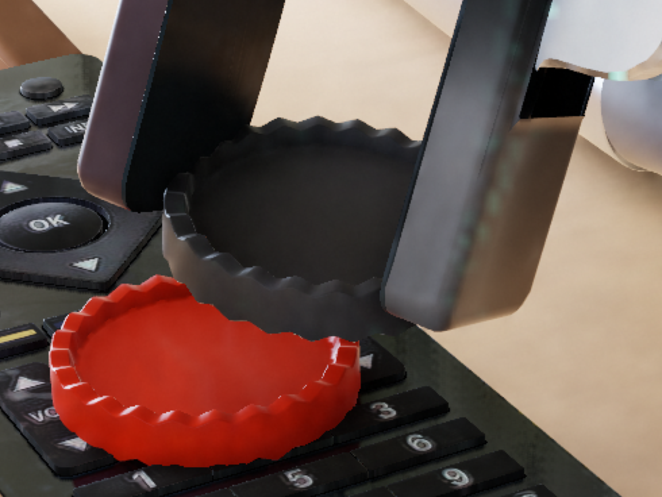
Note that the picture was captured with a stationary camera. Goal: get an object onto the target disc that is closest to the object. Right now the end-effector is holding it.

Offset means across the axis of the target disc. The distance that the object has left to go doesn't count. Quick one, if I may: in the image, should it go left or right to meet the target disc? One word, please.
left
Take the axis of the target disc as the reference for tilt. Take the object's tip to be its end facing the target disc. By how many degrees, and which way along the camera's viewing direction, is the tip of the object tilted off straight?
6° away from the camera
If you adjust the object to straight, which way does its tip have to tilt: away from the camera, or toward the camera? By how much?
Toward the camera, 6 degrees
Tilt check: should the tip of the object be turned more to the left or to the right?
right
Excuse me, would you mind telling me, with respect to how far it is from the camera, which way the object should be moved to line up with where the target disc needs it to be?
Farther from the camera
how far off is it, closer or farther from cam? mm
closer, 4.5 mm
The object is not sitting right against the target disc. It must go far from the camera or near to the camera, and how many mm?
Far from the camera, by 4.5 mm.
